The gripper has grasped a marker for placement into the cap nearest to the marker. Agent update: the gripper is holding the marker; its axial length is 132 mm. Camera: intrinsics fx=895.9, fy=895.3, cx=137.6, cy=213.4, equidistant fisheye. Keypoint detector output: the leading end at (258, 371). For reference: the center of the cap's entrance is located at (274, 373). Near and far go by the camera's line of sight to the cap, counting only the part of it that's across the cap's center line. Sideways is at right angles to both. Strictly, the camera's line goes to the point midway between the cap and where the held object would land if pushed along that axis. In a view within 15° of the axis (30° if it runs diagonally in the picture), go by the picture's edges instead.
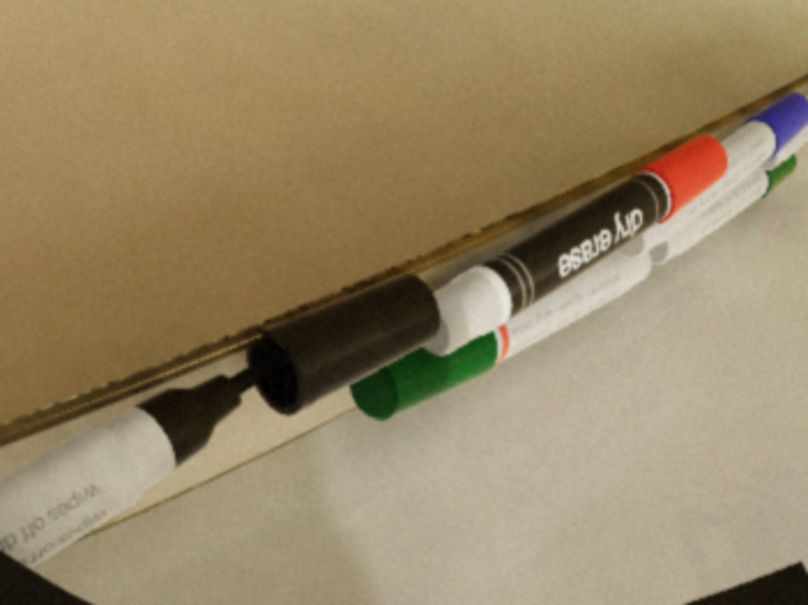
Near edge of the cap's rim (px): (293, 364)
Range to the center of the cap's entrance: 17.3 cm
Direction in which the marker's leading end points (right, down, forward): [0.78, -0.37, 0.50]
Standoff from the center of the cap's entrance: 1.3 mm
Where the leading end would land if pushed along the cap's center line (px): (263, 369)

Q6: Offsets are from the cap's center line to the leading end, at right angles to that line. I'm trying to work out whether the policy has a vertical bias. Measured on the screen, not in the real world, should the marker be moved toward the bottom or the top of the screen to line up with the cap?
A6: Bottom

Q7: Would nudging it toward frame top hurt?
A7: Yes

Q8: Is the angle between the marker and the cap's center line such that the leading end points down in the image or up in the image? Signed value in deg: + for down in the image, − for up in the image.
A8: -8

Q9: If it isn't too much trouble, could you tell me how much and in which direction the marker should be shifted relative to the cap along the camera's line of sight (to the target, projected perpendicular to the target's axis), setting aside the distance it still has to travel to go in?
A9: 3.1 mm toward the camera

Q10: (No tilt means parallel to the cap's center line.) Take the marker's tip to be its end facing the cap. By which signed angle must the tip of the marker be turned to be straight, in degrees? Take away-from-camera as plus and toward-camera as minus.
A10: -2°

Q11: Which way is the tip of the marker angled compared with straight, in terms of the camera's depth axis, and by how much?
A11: Away from the camera, 2°
